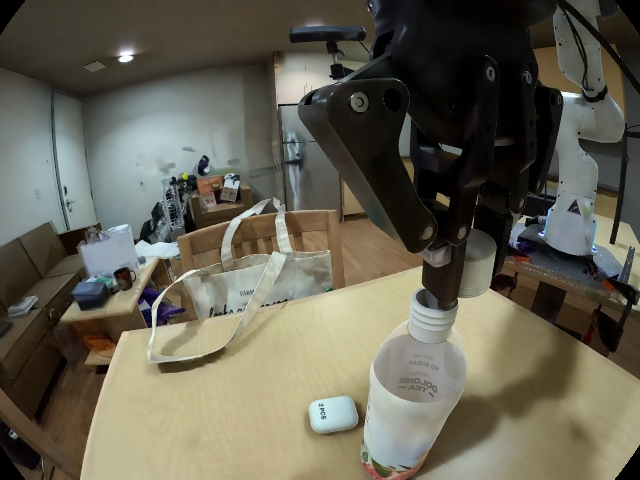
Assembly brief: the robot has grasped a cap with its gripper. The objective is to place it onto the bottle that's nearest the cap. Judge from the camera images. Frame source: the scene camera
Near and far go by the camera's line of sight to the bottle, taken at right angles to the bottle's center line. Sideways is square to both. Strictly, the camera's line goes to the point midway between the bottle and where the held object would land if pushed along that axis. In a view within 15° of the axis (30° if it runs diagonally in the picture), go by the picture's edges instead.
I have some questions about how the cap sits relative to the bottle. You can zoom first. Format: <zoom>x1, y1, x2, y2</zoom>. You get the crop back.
<zoom>350, 220, 520, 390</zoom>
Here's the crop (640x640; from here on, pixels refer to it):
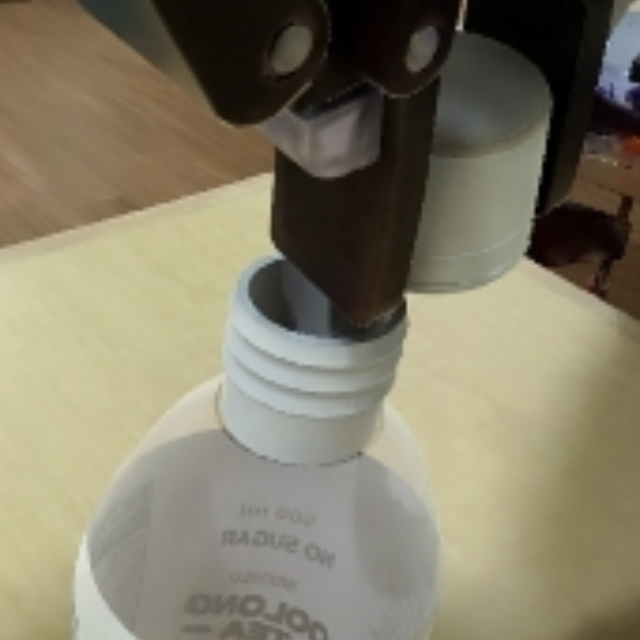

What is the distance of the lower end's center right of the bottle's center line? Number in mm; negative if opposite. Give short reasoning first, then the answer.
Lower end at [425, 219], bottle at [322, 294]
Gap along the axis ≈ 9.0 mm
Pushed straight on, it lands at [414, 272]
Its miss has a component of 86.7 px right
Scale that way ≈ 6.65 px/mm
Offset = 86.7 / 6.65 = 13.0 mm
Final answer: 13.0

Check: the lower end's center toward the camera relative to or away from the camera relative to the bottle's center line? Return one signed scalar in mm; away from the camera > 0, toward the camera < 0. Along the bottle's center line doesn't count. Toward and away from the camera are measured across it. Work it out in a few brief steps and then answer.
Lower end at [425, 219], bottle at [322, 294]
Gap along the axis ≈ 9.0 mm
Pushed straight on, it lands at [414, 272]
Its miss has a component of 36.8 px away from the camera
Scale that way ≈ 3.54 px/mm
Offset = 36.8 / 3.54 = 10.4 mm
Final answer: 10.4

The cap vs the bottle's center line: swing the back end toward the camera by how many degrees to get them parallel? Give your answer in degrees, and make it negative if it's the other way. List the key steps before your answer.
If it were straight, the cap would be seen about 63° from end-on
It's seen about 51° from end-on
Its back end leans 63 - 51 = 12° toward the camera, so its lower end points away from the camera
Final answer: -12

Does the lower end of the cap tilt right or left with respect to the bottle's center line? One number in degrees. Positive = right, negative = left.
3
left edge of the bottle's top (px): [237, 278]
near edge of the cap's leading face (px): [416, 295]
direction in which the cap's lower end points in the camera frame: [0.20, 0.86, 0.48]
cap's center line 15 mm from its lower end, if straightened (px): [441, 123]
